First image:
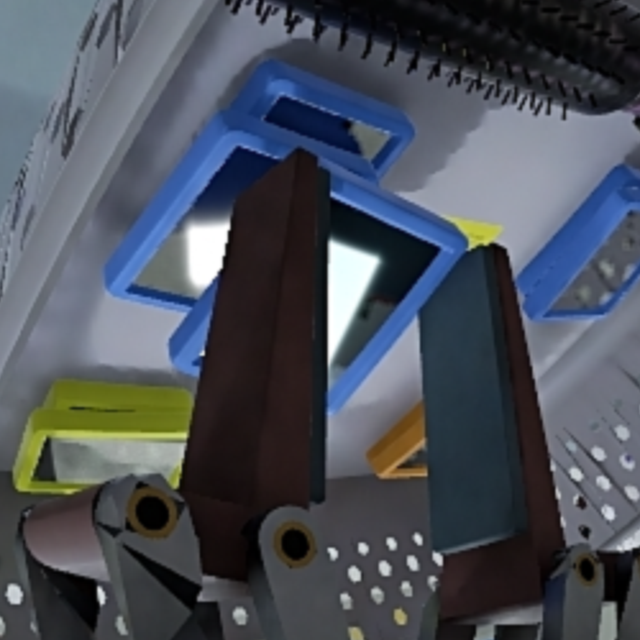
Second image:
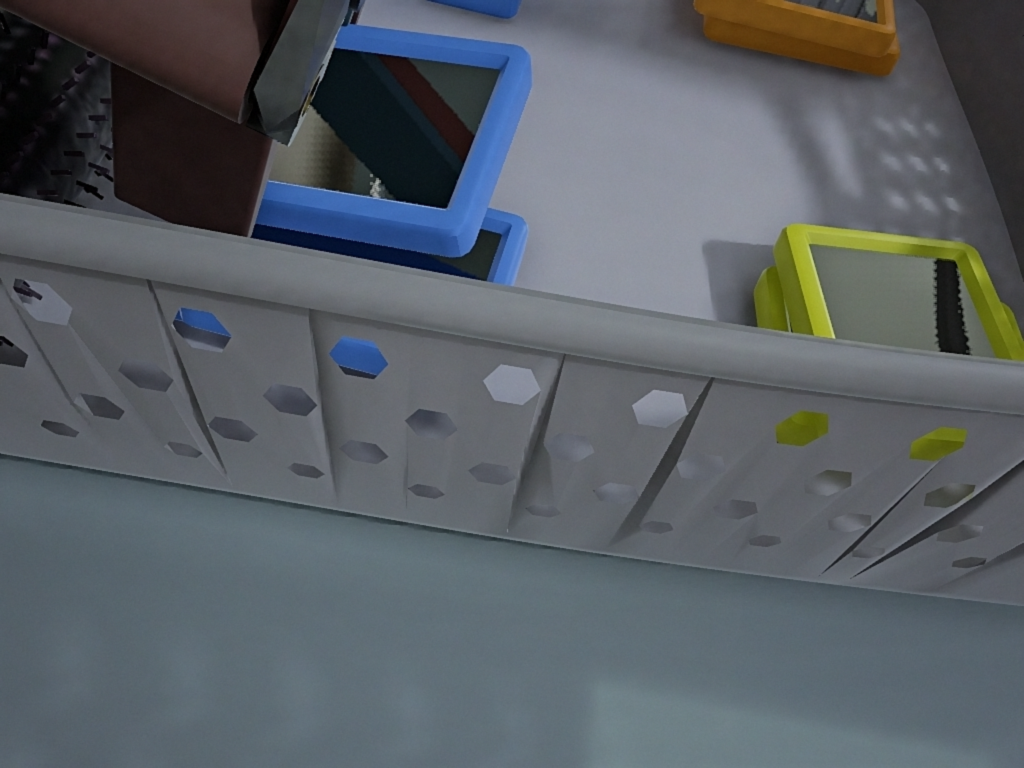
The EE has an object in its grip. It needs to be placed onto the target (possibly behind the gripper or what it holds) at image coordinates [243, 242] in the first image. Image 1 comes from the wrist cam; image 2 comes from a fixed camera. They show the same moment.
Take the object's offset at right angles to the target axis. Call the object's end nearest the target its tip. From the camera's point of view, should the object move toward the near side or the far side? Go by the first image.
Toward the near side.
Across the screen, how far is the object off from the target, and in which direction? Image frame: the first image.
9.9 mm to the right
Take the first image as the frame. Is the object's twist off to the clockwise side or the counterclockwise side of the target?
clockwise
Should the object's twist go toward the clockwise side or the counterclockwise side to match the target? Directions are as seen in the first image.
counterclockwise
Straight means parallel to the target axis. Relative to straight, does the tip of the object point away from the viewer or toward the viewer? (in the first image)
away
